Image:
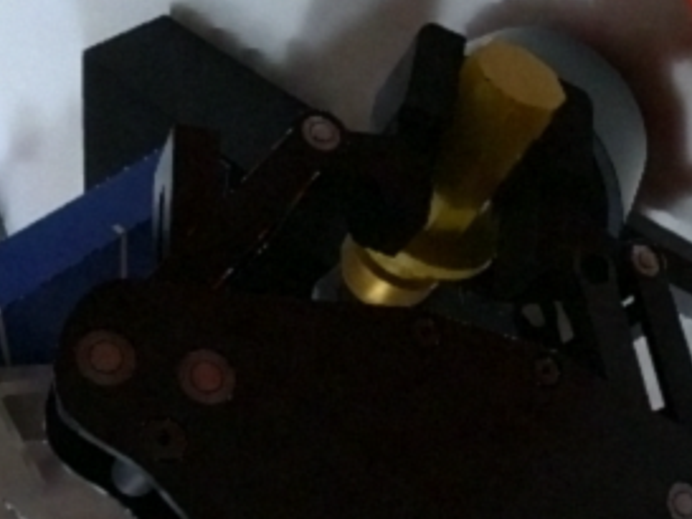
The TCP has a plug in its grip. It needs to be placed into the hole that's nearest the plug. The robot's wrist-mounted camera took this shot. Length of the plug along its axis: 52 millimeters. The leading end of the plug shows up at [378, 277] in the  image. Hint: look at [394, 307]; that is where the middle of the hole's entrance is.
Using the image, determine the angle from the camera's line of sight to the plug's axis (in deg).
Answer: 45°

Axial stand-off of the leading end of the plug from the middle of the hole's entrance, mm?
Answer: 7.7 mm

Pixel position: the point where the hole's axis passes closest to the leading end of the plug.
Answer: [403, 281]

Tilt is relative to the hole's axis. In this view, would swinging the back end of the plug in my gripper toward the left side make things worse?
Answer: No

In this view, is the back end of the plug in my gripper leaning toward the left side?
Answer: No
